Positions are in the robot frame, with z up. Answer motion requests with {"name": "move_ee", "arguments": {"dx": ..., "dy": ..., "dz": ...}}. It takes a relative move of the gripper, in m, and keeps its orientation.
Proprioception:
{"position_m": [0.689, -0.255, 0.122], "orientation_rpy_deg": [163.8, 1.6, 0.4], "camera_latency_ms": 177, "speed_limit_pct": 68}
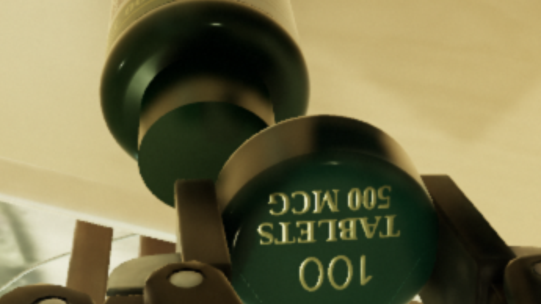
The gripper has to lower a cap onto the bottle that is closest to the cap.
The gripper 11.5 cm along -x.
{"name": "move_ee", "arguments": {"dx": -0.115, "dy": 0.000, "dz": 0.000}}
